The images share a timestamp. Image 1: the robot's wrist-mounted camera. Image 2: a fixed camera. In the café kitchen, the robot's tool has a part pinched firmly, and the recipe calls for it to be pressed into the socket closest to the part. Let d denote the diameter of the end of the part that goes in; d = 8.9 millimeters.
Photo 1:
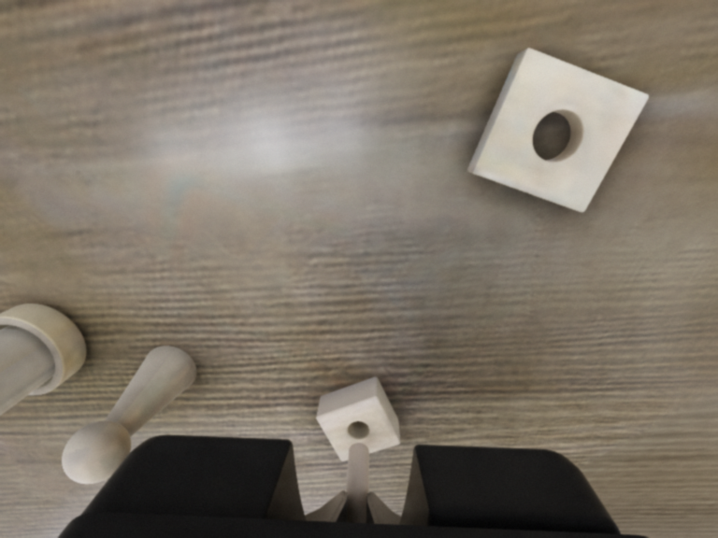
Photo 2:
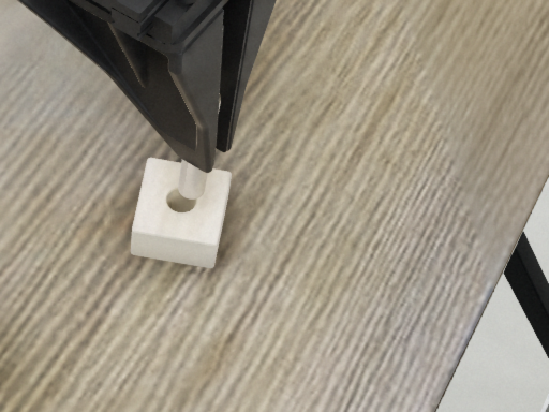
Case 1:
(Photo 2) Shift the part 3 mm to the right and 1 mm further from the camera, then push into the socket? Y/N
No. That move goes the wrong way. Shift the part 3 mm to the left and 1 mm further from the camera. Then guide it straight in.

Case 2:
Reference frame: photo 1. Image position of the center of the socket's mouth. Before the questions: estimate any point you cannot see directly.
(358, 430)

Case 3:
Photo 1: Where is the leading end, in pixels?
(358, 450)

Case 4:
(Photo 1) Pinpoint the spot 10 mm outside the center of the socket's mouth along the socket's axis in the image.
(357, 448)

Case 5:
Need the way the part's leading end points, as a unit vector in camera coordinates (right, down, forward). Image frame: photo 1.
[0.04, -0.35, 0.94]

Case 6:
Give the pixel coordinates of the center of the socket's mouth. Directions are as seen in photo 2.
(181, 199)

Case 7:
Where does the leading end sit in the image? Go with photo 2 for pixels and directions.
(191, 188)

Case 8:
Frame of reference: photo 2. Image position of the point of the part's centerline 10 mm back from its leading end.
(193, 171)

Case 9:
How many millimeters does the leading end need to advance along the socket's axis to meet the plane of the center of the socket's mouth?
8 mm

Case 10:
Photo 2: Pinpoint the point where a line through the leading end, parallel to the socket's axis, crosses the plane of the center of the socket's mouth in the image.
(189, 202)

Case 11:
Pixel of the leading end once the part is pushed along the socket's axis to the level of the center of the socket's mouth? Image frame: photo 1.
(359, 436)
